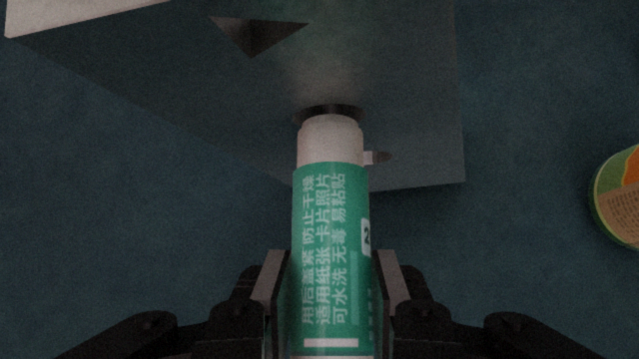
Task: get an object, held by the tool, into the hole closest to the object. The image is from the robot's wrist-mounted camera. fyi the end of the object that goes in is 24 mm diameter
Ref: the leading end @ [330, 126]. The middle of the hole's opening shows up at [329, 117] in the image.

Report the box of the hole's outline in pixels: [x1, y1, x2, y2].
[292, 103, 366, 128]

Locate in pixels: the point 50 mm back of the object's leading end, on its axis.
[331, 279]

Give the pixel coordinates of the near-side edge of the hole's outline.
[328, 104]

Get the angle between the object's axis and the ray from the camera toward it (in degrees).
65°

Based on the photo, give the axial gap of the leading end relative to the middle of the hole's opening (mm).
3.9 mm

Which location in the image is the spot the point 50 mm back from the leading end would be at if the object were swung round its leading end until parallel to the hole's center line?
[339, 280]

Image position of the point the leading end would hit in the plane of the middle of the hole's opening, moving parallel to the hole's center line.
[329, 114]

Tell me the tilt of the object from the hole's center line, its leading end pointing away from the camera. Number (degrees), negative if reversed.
6

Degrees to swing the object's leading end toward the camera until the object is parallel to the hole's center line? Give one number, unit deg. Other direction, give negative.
6

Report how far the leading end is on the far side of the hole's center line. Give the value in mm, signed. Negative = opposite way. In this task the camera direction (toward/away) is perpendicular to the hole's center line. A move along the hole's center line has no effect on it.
-2.4

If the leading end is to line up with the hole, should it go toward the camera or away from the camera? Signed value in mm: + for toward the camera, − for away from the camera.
-2.4

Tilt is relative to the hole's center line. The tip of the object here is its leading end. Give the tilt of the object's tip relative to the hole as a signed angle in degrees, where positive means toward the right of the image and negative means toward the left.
+3°

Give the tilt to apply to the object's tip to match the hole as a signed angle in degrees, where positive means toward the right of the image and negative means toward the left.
-3°
